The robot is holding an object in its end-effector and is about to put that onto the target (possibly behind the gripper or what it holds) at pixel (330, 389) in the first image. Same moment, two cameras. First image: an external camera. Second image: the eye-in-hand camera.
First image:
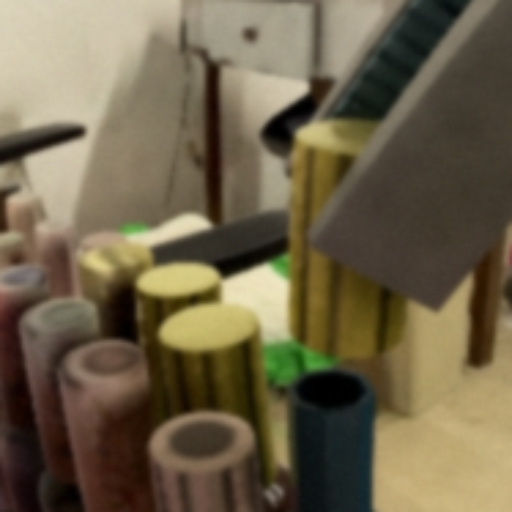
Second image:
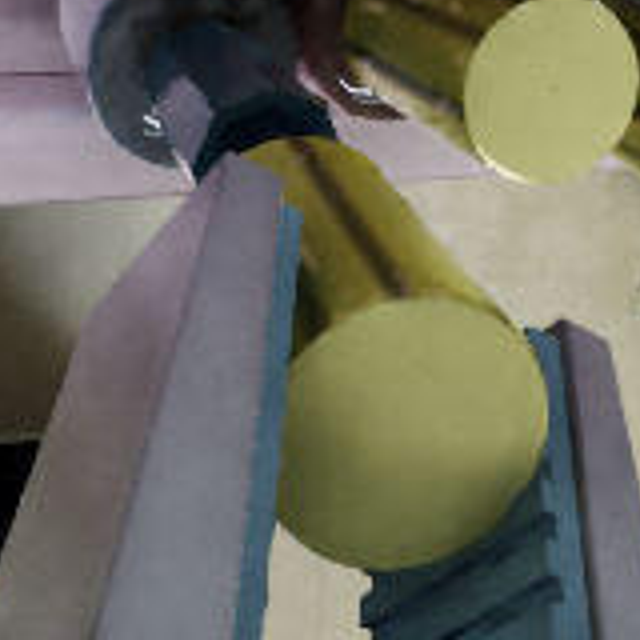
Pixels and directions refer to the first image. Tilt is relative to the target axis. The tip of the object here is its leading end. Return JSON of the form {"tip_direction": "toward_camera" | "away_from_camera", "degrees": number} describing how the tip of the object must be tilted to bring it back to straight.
{"tip_direction": "toward_camera", "degrees": 4}
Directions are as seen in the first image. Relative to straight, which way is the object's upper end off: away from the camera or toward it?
Its upper end is off toward the camera.
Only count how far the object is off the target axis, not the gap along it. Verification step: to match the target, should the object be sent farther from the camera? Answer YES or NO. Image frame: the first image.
NO
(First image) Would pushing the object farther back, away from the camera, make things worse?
Yes
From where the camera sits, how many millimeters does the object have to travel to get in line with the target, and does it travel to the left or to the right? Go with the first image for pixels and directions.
2.9 mm, to the left
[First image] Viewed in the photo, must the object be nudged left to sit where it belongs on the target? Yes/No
Yes
